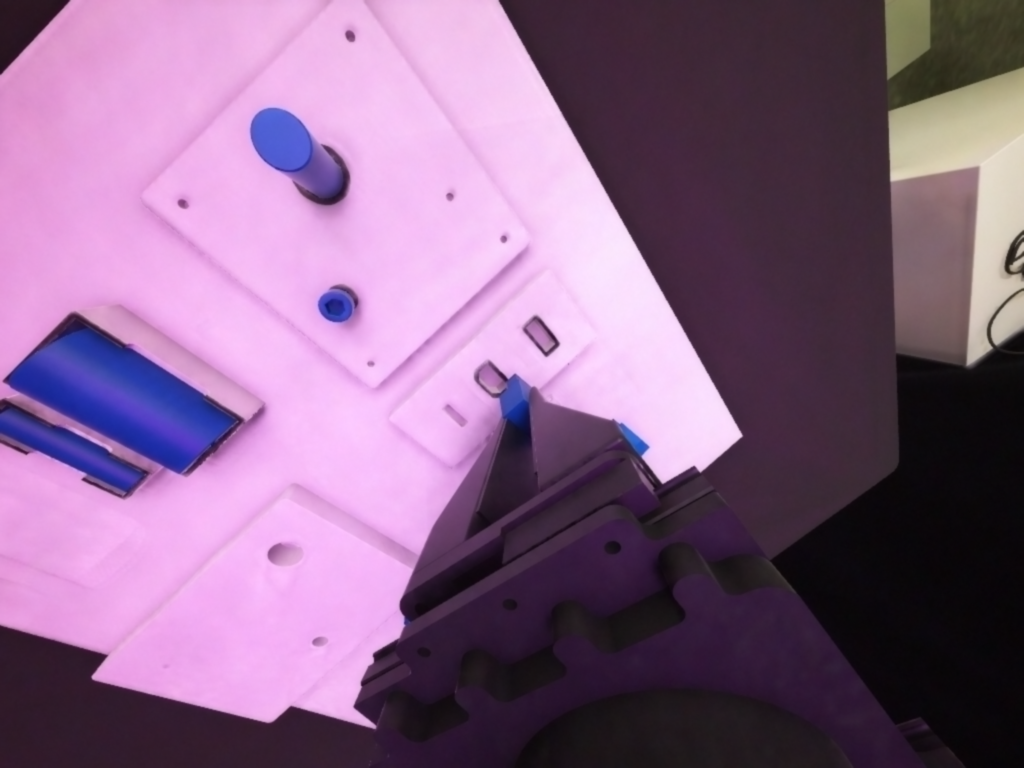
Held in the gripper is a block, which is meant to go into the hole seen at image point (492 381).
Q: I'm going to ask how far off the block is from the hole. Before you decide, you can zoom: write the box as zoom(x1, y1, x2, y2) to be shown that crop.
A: zoom(460, 320, 590, 450)
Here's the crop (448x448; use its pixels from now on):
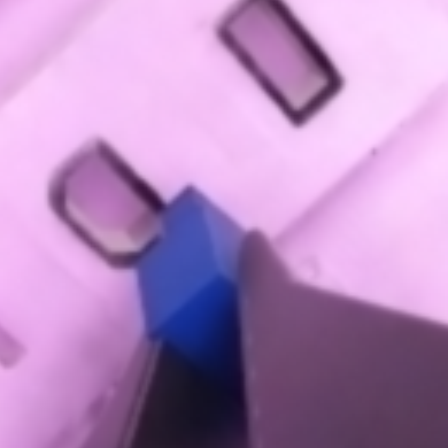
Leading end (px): [211, 236]
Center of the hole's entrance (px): [110, 211]
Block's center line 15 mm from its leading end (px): [228, 298]
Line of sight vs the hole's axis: 22°
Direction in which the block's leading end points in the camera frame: [-0.12, -0.51, 0.85]
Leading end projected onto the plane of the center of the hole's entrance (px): [159, 172]
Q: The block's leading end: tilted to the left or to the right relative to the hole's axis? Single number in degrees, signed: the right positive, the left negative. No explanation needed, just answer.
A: 7
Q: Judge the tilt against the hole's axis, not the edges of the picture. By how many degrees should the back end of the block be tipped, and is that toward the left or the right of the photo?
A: 7°, toward the right.
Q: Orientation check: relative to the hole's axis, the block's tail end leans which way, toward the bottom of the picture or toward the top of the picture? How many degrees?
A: 11° down
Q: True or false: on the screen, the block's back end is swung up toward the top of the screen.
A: False
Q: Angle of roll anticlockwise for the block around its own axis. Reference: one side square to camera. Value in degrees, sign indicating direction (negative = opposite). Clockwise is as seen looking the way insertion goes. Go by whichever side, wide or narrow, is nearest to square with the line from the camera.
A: 30
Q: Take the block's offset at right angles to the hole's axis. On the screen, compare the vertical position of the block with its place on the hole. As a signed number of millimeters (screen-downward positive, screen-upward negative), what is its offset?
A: -6 mm
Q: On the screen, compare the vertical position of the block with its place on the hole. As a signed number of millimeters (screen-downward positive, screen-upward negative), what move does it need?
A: +6 mm
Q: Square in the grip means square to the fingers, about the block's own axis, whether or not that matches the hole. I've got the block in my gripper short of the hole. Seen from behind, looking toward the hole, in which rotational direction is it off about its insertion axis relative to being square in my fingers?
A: Counter-clockwise
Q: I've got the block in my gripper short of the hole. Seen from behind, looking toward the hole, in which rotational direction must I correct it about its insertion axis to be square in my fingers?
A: Clockwise
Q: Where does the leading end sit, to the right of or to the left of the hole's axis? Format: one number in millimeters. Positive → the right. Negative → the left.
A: 8
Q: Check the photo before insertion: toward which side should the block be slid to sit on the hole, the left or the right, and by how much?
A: The left, 8 mm
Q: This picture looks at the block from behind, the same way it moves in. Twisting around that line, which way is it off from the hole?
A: Counterclockwise.
